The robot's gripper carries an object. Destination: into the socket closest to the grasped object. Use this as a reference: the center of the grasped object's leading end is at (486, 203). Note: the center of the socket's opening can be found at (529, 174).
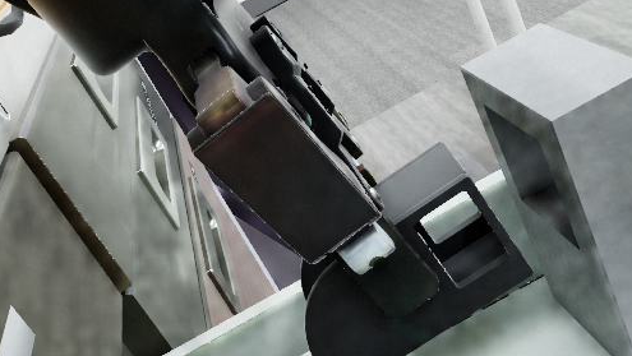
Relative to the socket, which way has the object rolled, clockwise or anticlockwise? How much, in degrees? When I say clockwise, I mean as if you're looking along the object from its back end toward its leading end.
Anticlockwise, 7°
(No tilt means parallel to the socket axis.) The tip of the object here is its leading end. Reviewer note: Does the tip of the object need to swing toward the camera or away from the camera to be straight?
The tip needs to swing 10° away from the camera.
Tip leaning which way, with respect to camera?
Toward the camera.
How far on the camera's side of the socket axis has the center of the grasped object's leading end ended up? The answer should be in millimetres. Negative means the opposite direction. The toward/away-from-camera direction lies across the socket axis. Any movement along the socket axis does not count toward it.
6
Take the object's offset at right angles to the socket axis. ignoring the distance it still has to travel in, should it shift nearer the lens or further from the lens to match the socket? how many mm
further from the lens, 6 mm
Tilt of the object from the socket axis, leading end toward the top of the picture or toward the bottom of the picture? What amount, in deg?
Up, 5°
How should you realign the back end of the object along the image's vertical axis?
Tilt it up
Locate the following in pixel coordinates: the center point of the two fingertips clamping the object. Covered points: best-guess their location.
(408, 276)
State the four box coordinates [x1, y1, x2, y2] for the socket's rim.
[482, 103, 580, 250]
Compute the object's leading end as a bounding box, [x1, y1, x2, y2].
[441, 138, 535, 274]
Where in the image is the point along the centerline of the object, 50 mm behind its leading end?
(373, 277)
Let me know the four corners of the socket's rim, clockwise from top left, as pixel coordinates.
(482, 103), (539, 141), (580, 250), (521, 201)
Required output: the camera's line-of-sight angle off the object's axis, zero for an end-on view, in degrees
89°
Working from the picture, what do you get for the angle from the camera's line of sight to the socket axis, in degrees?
76°
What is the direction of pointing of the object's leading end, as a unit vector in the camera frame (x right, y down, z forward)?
[0.82, -0.56, -0.15]
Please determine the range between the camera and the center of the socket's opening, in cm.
30.9 cm
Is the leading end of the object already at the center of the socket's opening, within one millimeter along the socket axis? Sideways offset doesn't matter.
No
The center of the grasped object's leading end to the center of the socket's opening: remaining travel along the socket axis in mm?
21 mm
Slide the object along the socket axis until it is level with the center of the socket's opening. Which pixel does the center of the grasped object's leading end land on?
(535, 176)
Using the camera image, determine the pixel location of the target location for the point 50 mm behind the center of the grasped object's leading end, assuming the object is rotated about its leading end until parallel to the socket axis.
(366, 268)
